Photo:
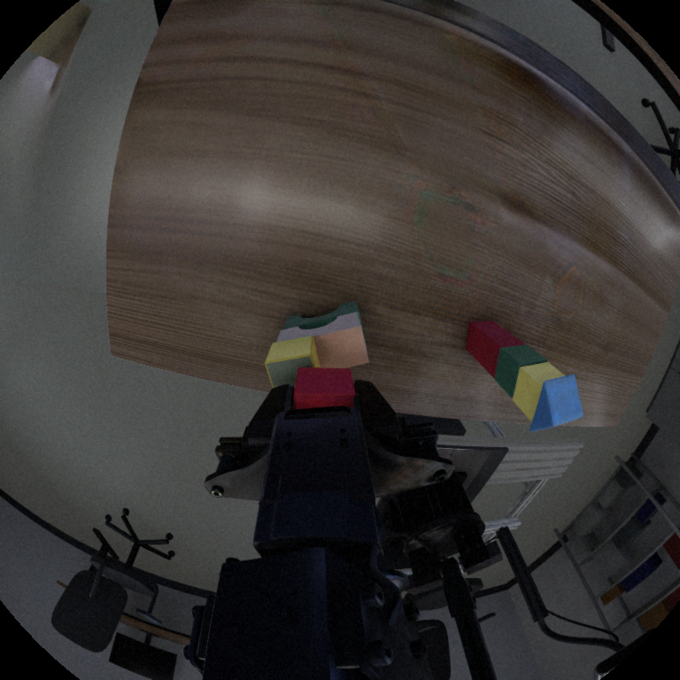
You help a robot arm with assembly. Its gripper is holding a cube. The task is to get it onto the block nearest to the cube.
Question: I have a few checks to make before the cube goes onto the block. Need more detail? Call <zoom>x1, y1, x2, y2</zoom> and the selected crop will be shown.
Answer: <zoom>230, 280, 440, 490</zoom>
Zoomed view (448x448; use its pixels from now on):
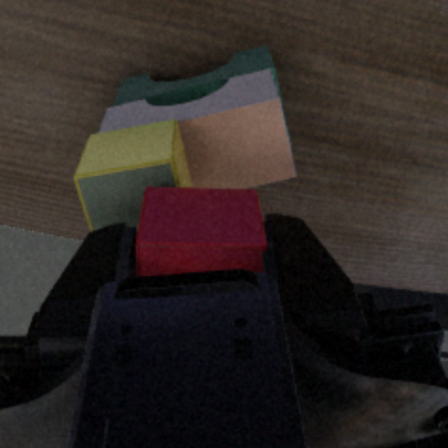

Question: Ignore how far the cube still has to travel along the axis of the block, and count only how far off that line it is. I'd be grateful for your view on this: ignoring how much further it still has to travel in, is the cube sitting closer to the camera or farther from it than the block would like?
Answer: farther

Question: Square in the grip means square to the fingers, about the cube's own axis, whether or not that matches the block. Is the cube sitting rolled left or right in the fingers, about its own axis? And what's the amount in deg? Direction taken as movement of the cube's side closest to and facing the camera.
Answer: right, 6°

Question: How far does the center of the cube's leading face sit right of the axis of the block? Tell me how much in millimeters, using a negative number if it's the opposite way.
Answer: 18.8

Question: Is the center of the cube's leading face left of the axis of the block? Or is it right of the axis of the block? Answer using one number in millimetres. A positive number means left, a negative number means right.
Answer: -18.8

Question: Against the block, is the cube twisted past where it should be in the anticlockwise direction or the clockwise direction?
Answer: clockwise

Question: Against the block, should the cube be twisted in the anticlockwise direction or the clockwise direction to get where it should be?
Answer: anticlockwise

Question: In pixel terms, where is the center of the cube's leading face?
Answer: [200, 231]

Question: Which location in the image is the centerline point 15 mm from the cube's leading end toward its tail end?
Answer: [200, 261]

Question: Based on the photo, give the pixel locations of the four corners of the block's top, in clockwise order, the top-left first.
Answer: [71, 176], [174, 158], [195, 248], [99, 263]

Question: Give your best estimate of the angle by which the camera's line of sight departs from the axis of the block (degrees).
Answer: 31°

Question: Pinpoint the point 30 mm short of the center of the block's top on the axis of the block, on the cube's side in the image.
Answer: [124, 275]

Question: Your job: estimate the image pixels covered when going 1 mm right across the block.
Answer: 3.5

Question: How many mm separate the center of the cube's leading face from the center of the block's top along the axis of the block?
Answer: 5.2 mm

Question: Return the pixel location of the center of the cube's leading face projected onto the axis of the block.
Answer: [133, 223]

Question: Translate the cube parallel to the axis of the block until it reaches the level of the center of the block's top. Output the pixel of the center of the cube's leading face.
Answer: [199, 222]
